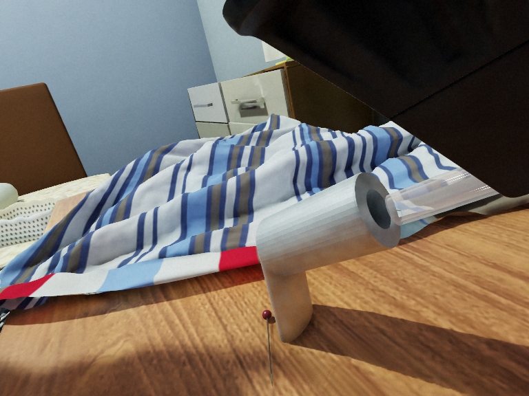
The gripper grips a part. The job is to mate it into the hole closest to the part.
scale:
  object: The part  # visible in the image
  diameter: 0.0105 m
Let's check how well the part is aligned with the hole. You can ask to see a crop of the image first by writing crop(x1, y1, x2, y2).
crop(350, 130, 510, 290)
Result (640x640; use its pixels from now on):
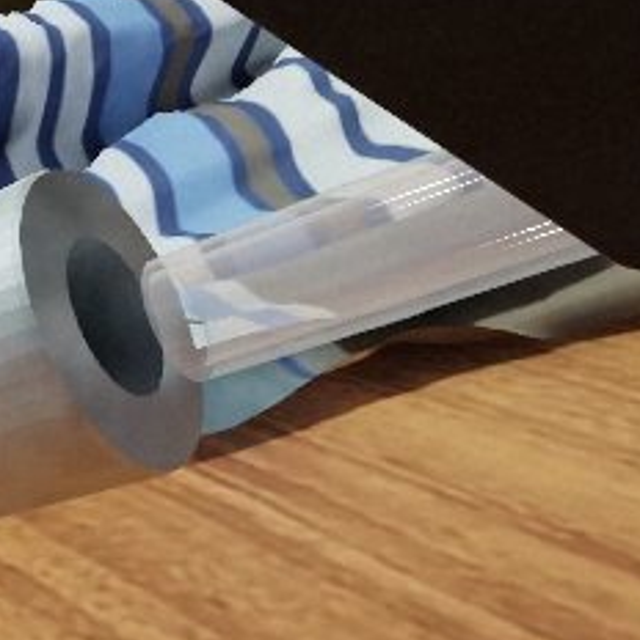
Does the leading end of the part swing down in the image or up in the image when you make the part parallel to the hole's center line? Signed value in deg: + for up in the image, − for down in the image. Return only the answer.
0
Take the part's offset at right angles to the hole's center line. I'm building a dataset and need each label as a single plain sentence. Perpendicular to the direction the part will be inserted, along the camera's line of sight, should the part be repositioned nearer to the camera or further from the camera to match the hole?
It should be repositioned nearer to the camera.
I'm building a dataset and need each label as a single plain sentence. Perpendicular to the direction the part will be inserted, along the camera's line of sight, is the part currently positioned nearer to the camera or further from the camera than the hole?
It is positioned further from the camera.
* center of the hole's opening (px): x=116, y=315
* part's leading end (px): x=178, y=319
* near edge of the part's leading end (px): x=152, y=329
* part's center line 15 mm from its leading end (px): x=369, y=252
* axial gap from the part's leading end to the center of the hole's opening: 2.3 mm
